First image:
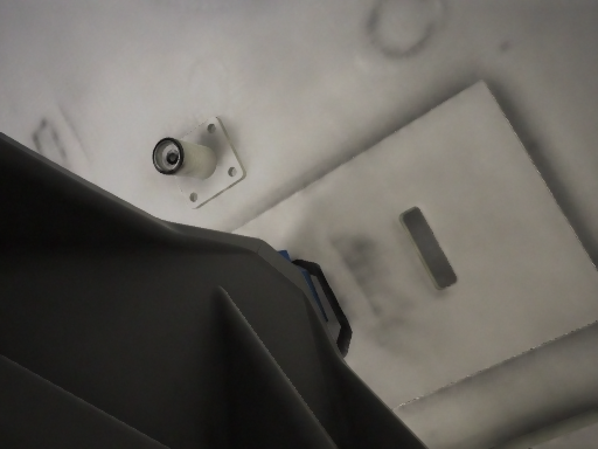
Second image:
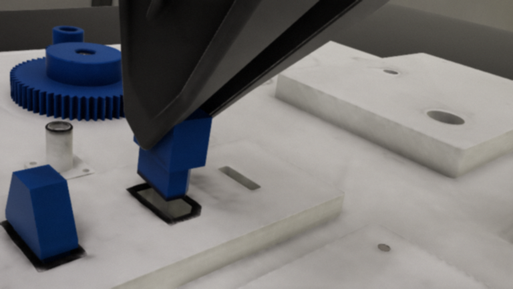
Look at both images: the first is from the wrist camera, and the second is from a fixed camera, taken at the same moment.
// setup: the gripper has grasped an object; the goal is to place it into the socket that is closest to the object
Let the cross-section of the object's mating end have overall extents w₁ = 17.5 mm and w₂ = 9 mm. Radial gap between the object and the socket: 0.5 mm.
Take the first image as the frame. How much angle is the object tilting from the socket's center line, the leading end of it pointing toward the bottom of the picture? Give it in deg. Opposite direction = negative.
-2
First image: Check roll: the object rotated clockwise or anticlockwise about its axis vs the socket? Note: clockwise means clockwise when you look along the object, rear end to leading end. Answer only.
clockwise
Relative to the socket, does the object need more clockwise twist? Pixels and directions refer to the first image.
No.
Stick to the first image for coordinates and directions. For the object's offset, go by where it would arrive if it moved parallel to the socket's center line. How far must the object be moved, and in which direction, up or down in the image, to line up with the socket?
2.2 mm down
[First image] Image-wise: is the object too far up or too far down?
Too far up
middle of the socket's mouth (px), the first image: (309, 311)
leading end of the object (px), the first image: (299, 303)
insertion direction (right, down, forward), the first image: [0.39, 0.01, 0.92]
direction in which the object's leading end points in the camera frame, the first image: [0.36, -0.01, 0.93]
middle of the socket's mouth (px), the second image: (166, 199)
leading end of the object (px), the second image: (164, 184)
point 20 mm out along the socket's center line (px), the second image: (171, 137)
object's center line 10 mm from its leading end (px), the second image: (168, 153)
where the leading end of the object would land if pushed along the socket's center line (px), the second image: (163, 196)
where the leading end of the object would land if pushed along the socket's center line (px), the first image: (306, 301)
